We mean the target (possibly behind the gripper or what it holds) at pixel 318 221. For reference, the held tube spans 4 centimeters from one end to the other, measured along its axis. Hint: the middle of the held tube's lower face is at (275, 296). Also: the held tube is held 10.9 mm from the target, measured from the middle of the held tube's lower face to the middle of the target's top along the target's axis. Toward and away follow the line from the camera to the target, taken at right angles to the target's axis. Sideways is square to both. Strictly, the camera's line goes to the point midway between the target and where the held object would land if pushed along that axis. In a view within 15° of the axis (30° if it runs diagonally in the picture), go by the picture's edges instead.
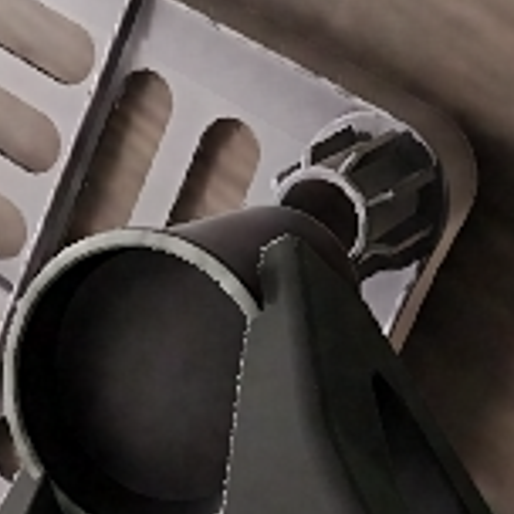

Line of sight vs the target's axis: 25°
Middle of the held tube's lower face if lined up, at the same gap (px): (284, 238)
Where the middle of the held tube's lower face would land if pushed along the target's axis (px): (309, 275)
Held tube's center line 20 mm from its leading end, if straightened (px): (196, 345)
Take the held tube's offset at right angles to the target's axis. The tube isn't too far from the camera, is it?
Yes, it is.
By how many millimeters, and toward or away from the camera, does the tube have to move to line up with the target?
5 mm toward the camera.
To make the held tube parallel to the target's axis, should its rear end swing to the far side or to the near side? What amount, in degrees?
8° to the far side
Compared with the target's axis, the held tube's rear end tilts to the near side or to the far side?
Near side
